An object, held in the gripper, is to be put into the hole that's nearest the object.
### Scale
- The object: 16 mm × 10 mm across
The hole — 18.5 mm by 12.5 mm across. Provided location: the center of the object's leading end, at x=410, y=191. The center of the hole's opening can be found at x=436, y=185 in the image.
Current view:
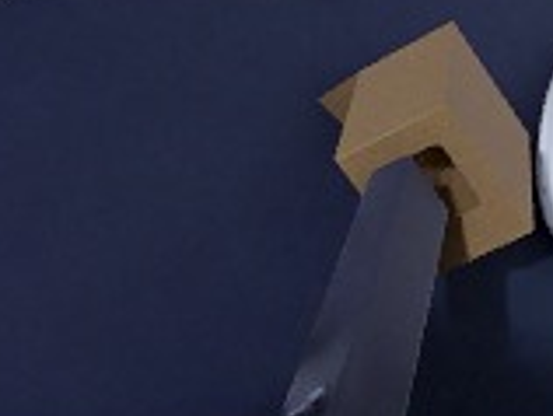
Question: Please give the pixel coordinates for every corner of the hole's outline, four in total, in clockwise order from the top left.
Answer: x=388, y=166, x=438, y=141, x=483, y=204, x=434, y=227
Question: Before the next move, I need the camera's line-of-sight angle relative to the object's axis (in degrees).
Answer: 31°
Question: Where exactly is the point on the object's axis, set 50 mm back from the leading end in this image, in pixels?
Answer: x=366, y=343
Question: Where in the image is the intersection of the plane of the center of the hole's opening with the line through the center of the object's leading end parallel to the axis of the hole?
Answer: x=413, y=166
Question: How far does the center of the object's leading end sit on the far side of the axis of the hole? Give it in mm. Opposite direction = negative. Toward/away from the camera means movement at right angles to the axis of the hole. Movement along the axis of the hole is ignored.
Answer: -4.3
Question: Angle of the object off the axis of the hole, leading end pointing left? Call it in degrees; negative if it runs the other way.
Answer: -3
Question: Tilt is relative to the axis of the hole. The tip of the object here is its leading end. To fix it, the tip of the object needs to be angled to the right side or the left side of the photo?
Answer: It needs to be angled to the left side.
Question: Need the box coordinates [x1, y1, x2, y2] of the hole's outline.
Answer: [388, 141, 483, 227]
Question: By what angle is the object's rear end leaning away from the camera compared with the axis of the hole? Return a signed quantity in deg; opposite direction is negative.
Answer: -3
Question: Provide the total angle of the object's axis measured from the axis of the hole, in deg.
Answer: 5°
